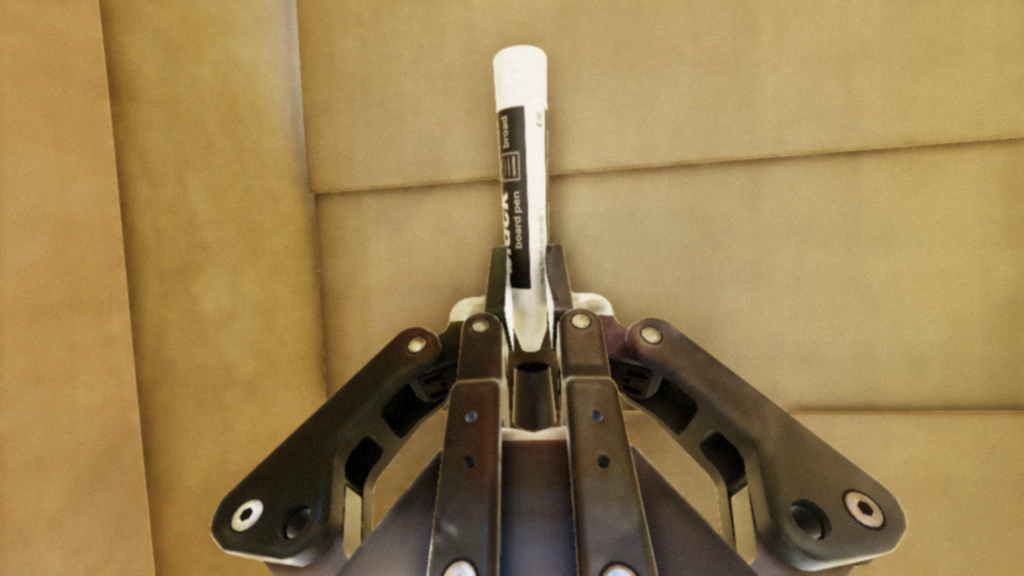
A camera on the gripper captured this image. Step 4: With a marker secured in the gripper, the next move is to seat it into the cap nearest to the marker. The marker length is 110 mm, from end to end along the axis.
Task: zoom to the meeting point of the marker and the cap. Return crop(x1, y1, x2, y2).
crop(400, 230, 580, 410)
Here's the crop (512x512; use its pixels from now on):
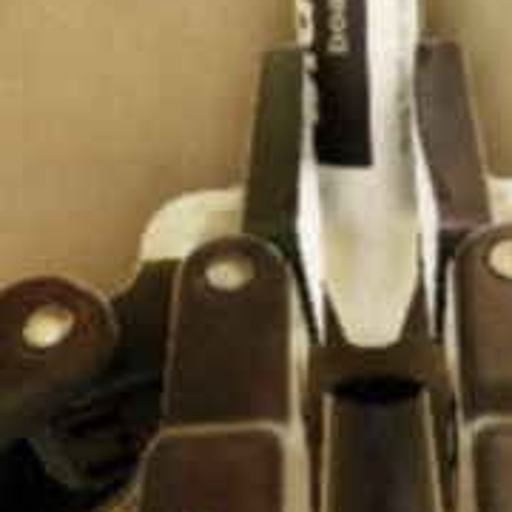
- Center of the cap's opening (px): x=376, y=391
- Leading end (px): x=372, y=335
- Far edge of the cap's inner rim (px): x=375, y=378
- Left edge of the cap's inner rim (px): x=327, y=393
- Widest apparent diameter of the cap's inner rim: 96 px
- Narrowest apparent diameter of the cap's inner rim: 27 px
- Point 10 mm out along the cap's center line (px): x=373, y=324
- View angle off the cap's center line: 74.0°
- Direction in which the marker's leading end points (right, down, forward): [0.05, 0.97, 0.25]

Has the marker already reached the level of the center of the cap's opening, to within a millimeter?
No
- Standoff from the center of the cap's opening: 7.6 mm
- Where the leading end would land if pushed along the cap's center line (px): x=374, y=384
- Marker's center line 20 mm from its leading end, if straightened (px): x=366, y=203

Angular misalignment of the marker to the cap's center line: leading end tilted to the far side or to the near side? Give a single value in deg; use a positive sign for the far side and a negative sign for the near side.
12.2

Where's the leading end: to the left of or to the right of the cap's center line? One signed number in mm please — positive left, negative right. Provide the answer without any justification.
0.2

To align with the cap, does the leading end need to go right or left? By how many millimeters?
0.2 mm right

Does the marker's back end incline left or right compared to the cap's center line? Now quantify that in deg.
0.2° right

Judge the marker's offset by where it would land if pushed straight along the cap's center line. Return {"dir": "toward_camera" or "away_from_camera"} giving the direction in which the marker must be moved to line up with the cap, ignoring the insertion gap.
{"dir": "toward_camera"}

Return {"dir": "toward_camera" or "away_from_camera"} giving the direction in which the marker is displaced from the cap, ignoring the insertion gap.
{"dir": "away_from_camera"}
